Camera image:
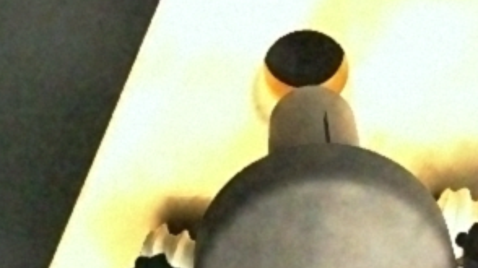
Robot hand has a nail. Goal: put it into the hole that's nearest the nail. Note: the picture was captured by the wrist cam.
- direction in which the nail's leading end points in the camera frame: [-0.01, -0.32, 0.95]
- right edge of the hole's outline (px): (348, 66)
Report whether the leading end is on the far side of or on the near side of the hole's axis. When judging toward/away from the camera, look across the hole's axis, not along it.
far side
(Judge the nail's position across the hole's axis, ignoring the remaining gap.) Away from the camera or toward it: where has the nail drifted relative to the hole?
Away from it
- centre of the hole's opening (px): (305, 70)
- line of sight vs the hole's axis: 20.2 degrees
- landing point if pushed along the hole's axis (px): (308, 83)
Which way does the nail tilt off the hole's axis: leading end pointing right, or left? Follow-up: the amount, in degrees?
0.3 degrees right
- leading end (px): (312, 125)
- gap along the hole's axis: 19 mm
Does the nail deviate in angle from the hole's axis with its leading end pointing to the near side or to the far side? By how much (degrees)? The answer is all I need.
0.3 degrees to the far side
